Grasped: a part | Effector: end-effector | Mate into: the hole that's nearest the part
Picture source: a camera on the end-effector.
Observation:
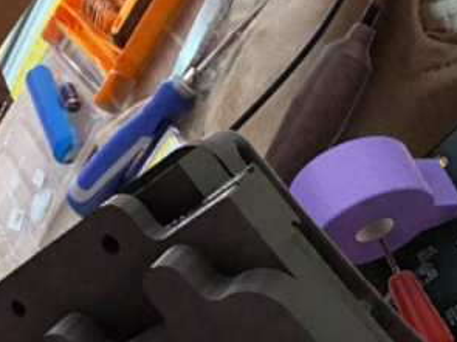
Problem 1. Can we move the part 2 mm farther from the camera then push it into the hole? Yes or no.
No. That move goes the wrong way. Swing the part's rear end 9 degrees closer to the camera, pivoting on its leading end. Move the part 2 mm closer to the camera. Then push it straight in.

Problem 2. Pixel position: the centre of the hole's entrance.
(375, 230)

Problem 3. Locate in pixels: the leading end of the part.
(378, 235)

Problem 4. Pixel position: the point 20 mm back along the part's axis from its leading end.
(409, 297)

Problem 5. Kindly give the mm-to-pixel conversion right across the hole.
3.6

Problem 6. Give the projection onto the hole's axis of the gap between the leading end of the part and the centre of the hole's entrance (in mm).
1

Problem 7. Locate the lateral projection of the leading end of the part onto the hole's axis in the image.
(376, 233)

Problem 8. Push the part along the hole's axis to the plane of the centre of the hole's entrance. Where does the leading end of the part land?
(376, 232)

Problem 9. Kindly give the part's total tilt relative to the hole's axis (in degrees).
9
